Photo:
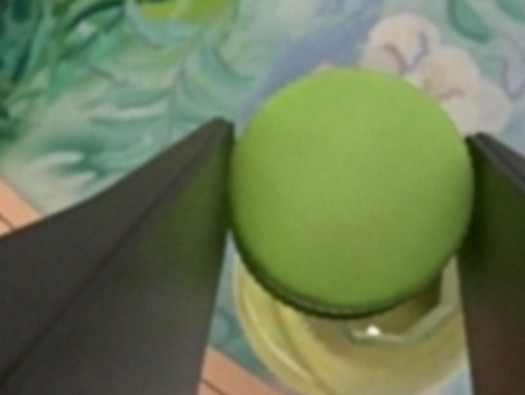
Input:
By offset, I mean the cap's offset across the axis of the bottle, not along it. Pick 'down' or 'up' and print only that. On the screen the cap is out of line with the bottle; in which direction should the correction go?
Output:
down
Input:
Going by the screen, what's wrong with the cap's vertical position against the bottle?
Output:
It's high
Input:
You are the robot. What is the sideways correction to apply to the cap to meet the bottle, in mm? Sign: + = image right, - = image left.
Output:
+8.6 mm
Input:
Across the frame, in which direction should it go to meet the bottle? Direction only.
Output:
right
